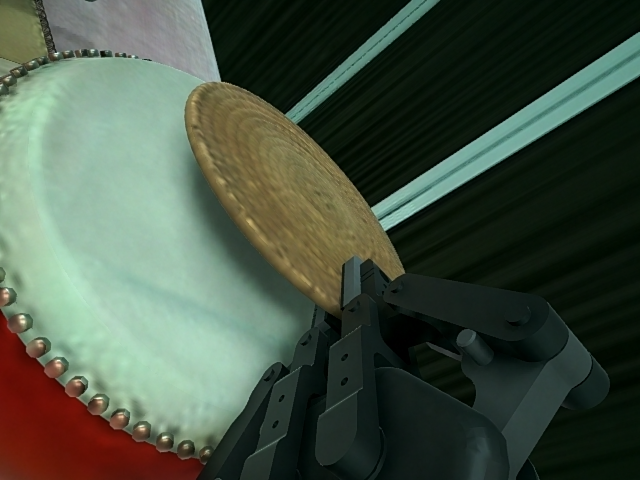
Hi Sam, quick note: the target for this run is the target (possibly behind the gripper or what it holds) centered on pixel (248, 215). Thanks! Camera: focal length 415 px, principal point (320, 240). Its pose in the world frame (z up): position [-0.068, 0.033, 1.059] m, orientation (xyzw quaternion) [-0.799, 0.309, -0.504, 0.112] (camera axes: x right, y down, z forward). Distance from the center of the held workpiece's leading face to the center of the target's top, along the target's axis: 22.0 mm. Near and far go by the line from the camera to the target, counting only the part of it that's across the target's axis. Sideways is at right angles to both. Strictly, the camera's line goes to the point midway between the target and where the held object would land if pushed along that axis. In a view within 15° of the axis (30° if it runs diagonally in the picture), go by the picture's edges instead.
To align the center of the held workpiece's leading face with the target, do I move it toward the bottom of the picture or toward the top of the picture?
Up
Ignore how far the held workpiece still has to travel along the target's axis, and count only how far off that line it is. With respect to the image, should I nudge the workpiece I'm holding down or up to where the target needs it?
up
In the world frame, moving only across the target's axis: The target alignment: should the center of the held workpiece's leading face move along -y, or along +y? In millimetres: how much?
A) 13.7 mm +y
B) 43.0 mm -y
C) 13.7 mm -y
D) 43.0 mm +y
A
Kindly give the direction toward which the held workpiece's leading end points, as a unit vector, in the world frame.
[-0.12, -0.07, -0.99]
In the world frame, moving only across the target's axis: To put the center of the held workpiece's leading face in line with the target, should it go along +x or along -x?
-x
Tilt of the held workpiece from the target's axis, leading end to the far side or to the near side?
Near side
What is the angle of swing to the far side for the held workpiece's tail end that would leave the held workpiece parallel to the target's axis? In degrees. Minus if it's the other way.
-7
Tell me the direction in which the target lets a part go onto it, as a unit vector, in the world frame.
[0.00, 0.00, -1.00]
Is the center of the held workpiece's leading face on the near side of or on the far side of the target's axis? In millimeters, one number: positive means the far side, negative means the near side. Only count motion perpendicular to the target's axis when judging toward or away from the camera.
20.8
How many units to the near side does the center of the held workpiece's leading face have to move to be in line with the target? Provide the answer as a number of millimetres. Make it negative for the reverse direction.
20.8
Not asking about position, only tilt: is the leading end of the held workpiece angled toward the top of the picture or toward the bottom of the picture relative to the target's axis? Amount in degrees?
4° down
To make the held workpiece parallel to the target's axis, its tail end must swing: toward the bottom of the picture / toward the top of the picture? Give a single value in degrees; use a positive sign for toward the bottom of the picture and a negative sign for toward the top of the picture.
4
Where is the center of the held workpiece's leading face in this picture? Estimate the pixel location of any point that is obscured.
(310, 201)
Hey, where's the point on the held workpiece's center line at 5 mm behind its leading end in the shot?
(317, 195)
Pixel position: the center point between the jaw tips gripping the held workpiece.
(353, 289)
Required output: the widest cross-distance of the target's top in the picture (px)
419
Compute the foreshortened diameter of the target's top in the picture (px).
250
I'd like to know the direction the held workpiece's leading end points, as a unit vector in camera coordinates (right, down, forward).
[-0.73, 0.58, 0.37]
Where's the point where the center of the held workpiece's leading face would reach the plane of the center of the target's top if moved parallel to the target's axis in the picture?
(281, 223)
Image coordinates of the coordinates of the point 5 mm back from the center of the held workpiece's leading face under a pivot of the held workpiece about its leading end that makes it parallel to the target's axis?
(317, 196)
